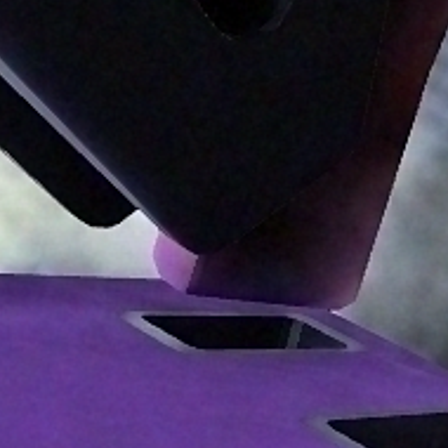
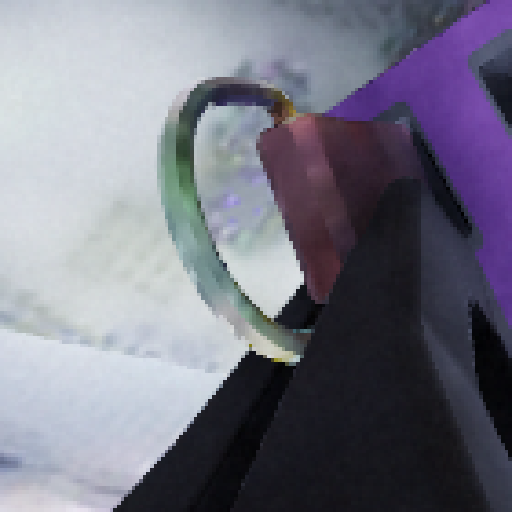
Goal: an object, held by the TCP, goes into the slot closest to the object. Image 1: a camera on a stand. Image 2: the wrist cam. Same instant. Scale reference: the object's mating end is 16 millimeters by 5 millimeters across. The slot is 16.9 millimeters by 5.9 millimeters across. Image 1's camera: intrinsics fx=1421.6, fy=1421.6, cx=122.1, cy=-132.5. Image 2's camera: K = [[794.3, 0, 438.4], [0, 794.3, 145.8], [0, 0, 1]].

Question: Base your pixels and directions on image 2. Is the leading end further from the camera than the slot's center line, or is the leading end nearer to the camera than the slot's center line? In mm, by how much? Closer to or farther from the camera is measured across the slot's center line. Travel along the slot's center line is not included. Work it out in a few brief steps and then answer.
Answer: Image 2: leading end at (412, 190), slot at (421, 184)
Image 1: leading end at (251, 292), slot at (248, 332)
Let g be the gap along the axis, d the offset away from image 2's camera, and s the offset downward in image 2
s ≈ 0.4 mm
In image 2 it looks 1.2 mm out along the axis: 0.37 g + 0.93 d - 0.01 s = 1.2
In image 1 it looks 2.6 mm out along the axis: 0.97 g + 0.2 d - 0.13 s = 2.6
Solving: g = 2.7 mm, d = 0.2 mm
So: 0.2 mm further

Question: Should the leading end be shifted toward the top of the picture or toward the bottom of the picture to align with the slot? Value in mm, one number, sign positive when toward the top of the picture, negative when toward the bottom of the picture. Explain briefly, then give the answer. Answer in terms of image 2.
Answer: Leading end at (412, 190), slot at (421, 184)
Gap along the axis ≈ 2.7 mm
Pushed straight in, it lands at (421, 188)
Its miss has a component of 3.5 px toward the bottom of the picture
Scale that way ≈ 8.13 px/mm
Offset = 3.5 / 8.13 = 0.4 mm
So: 0.4

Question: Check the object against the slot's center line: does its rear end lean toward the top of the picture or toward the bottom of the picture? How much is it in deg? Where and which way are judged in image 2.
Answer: 1° up

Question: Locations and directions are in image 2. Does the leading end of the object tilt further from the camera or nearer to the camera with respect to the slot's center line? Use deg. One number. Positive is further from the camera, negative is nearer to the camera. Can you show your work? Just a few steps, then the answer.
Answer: If it were straight, the object would be seen about 23° from end-on
It's seen about 19° from end-on
Its rear end leans 23 - 19 = 4° nearer to the camera, so its leading end points further from the camera
So: 4

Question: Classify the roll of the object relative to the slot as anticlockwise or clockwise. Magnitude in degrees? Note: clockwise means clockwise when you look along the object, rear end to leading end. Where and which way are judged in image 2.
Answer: 8° clockwise

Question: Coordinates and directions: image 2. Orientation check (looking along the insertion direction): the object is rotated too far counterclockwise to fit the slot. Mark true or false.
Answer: False

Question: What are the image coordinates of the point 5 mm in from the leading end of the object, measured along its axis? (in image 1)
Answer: (274, 223)

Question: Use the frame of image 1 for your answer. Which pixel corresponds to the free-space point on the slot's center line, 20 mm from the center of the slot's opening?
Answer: (323, 52)

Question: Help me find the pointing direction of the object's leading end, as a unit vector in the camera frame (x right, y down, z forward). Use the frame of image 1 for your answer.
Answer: [-0.31, 0.95, 0.01]

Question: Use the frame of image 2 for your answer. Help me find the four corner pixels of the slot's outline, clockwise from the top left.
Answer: (370, 138), (407, 113), (475, 233), (436, 256)

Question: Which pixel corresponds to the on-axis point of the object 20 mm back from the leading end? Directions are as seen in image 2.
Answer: (345, 201)

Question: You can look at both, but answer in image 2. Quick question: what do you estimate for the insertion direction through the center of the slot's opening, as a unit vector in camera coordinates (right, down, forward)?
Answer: [0.34, -0.03, 0.94]

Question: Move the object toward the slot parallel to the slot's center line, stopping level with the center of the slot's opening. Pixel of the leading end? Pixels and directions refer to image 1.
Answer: (241, 330)
